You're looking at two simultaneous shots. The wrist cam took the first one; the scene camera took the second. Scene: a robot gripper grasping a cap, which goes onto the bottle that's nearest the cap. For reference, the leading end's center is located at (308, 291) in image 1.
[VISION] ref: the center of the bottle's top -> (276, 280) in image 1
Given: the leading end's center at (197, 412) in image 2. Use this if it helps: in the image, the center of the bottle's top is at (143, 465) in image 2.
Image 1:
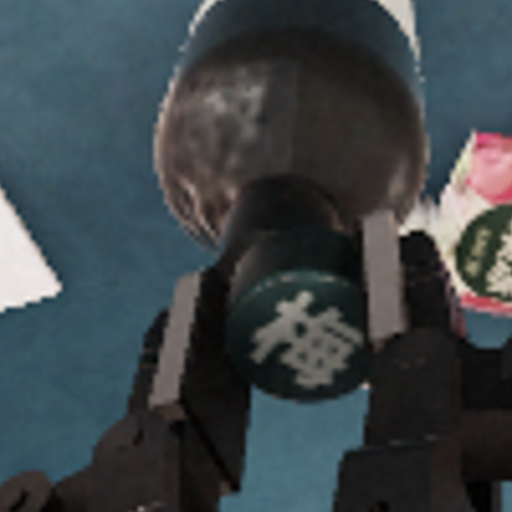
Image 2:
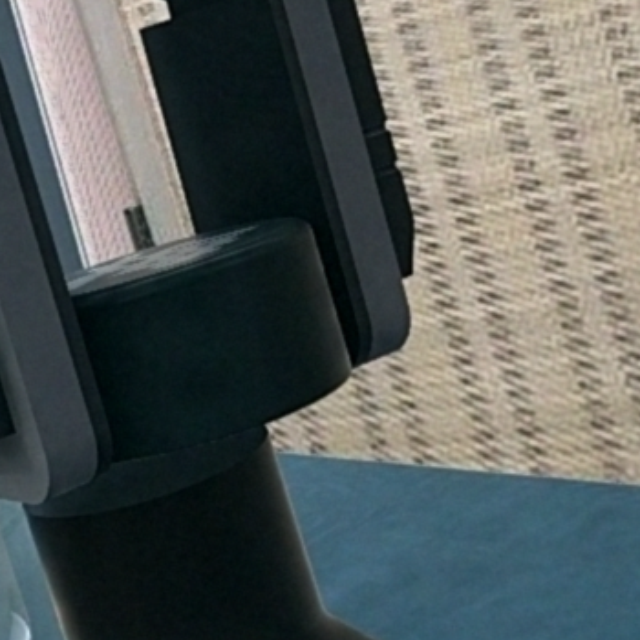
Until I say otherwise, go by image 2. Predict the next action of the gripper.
Swing the cap's back end 2.1° nearer to the camera, pivoting on its leading end. Move the cap 0.63 cm to the left and 0.10 cm nearer to the camera. Then slide it straight on.

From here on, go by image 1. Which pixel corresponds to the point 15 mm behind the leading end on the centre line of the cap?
(306, 341)

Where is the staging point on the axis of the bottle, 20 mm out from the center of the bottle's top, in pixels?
(268, 349)

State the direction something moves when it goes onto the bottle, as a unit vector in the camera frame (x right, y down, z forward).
[0.05, -0.45, 0.89]

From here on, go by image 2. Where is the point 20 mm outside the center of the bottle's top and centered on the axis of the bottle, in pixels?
(79, 262)

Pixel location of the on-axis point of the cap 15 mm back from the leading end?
(152, 259)

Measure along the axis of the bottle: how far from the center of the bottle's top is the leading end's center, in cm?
0.31 cm

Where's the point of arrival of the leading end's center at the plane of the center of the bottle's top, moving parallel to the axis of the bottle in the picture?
(207, 443)

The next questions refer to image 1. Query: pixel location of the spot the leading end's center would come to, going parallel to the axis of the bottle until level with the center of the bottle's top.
(309, 282)

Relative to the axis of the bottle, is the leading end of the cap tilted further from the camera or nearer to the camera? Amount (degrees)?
further, 2.0°
